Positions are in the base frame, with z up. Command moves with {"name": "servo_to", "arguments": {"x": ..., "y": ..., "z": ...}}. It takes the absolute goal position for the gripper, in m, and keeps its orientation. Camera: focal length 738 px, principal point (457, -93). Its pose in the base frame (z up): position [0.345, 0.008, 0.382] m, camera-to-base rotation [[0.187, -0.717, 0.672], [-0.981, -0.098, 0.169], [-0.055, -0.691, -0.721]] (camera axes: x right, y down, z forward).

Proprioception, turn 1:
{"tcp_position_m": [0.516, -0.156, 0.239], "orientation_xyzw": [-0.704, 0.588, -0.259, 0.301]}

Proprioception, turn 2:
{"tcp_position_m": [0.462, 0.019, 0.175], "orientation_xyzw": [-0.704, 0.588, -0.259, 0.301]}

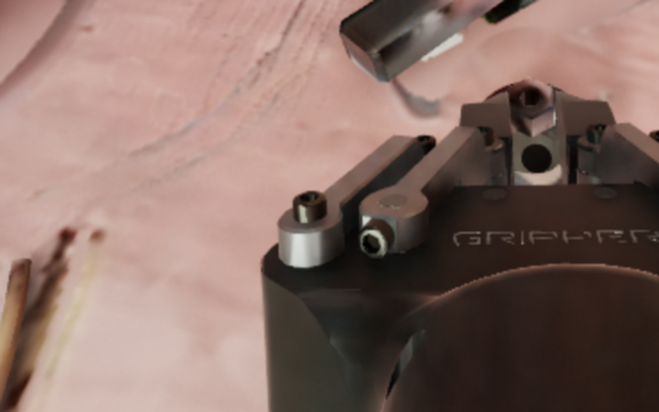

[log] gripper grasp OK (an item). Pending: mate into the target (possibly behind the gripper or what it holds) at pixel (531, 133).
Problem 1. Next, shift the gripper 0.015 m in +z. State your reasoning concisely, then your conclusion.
Now at [0.462, 0.019, 0.175]
Move by [0.000, 0.000, 0.015]
x: 0.462 + 0.000 = 0.462
y: 0.019 + 0.000 = 0.019
z: 0.175 + 0.015 = 0.190
Final answer: {"name": "servo_to", "arguments": {"x": 0.462, "y": 0.019, "z": 0.190}}
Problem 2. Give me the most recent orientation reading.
[-0.704, 0.588, -0.259, 0.301]
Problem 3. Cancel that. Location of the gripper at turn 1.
[0.516, -0.156, 0.239]
